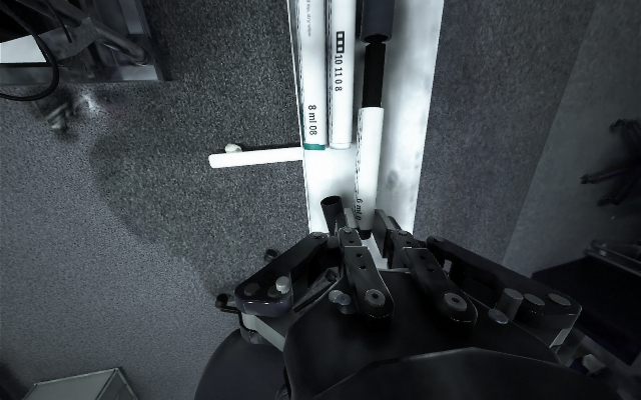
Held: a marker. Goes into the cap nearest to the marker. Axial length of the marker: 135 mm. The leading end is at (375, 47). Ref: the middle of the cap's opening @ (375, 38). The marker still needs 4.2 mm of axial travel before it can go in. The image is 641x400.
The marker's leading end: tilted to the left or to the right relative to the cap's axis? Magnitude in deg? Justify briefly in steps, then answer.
Leading end at (375, 47)
50 mm back along its center line: (369, 126)
If it were straight, that would be at (367, 127)
The difference has a component of 1.9 px to the right
At about 1.38 px/mm, that's 1.9 / 1.38 = 1.4 mm
Its back end leans asin(1.4 / 50) = 2° that way, so its leading end points to the left
So: Left, 2°

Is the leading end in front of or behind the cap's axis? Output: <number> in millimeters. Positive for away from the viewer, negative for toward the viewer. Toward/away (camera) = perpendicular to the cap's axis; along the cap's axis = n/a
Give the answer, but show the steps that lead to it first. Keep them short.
Leading end at (375, 47), cap at (375, 38)
Gap along the axis ≈ 4.2 mm
Pushed straight in, it lands at (376, 39)
Its miss has a component of 1.4 px away from the viewer
Scale that way ≈ 0.55 px/mm
Offset = 1.4 / 0.55 = 2.5 mm
So: 2.5

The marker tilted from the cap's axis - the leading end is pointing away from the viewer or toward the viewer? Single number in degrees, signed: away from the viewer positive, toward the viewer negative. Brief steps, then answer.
If it were straight, the marker would be seen about 75° from end-on
It's seen about 67° from end-on
Its back end leans 75 - 67 = 8° toward the viewer, so its leading end points away from the viewer
So: 8
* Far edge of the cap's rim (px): (375, 42)
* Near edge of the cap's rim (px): (376, 33)
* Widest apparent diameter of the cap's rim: 24 px
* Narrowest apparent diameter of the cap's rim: 8 px
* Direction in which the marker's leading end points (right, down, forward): [0.02, -0.97, -0.24]
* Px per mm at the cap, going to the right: 1.6
